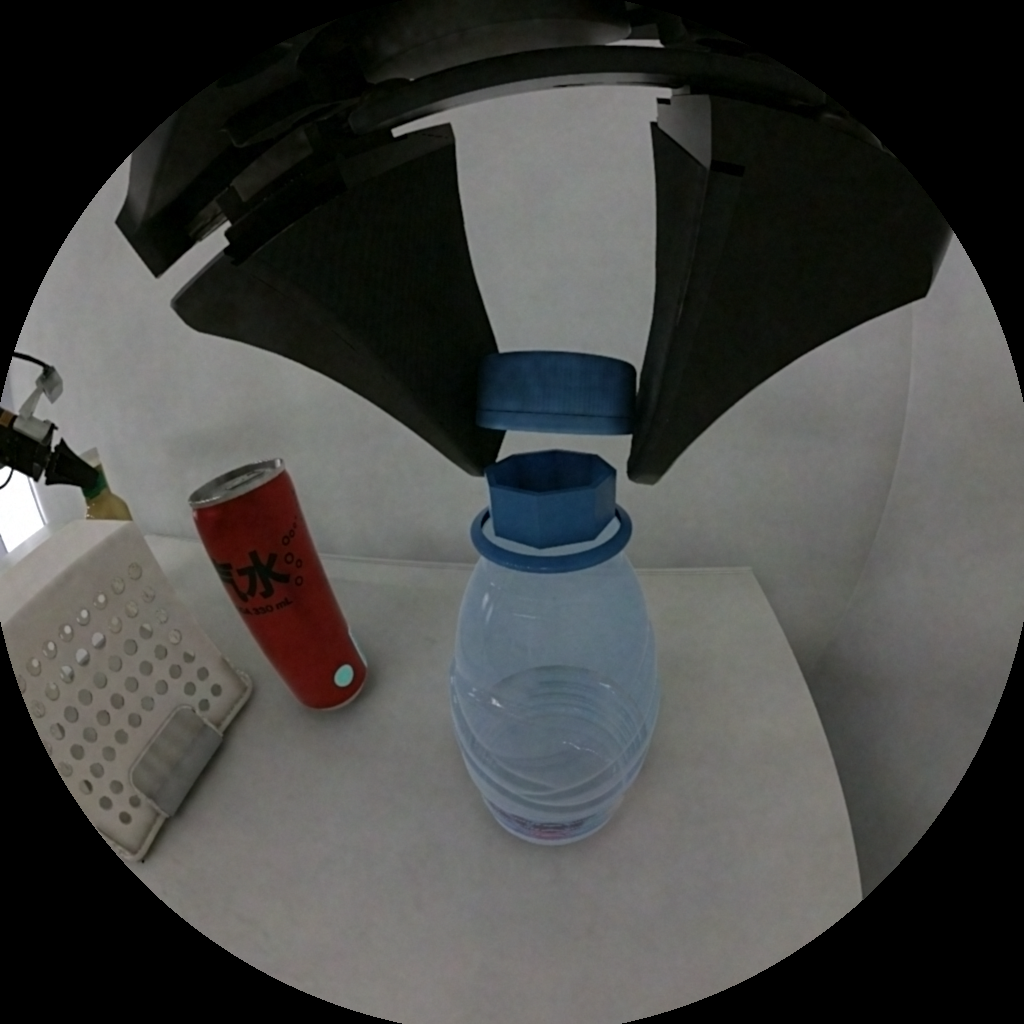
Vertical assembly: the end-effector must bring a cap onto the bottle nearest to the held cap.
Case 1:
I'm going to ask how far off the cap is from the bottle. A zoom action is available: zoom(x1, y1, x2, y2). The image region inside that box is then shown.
zoom(460, 350, 680, 570)
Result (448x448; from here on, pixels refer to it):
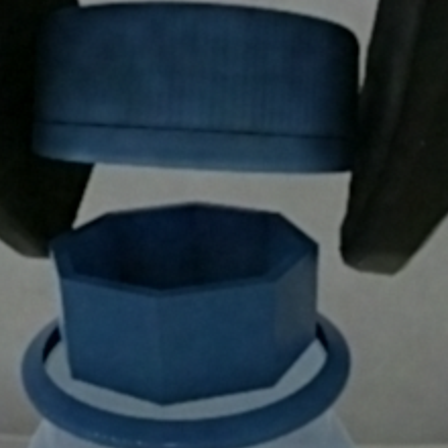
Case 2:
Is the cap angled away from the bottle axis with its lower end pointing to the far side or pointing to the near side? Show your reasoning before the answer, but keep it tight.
If it were straight, the cap would be seen about 77° from end-on
It's seen about 86° from end-on
Its top leans 86 - 77 = 9° to the far side, so its lower end points to the near side
Answer: Near side
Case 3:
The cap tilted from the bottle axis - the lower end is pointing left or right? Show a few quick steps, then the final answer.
Lower end at (194, 156)
10 mm back along its center line: (198, 54)
If it were straight, that would be at (187, 54)
The difference has a component of 11.3 px right
At about 10.55 px/mm, that's 11.3 / 10.55 = 1.1 mm
Its top leans asin(1.1 / 10) = 6° that way, so its lower end points left
Answer: Left
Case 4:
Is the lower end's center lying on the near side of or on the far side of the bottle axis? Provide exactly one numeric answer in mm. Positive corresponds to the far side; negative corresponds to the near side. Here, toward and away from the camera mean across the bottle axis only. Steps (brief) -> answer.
Lower end at (194, 156), bottle at (179, 240)
Gap along the axis ≈ 6.5 mm
Pushed straight on, it lands at (197, 219)
Its miss has a component of 19.7 px to the far side
Scale that way ≈ 3.36 px/mm
Offset = 19.7 / 3.36 = 5.9 mm
Answer: 5.9
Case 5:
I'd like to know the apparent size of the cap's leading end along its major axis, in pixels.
324 px
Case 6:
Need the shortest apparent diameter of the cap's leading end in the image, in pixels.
23 px
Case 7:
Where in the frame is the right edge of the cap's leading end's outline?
(351, 167)
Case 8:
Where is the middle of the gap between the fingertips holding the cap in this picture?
(210, 198)
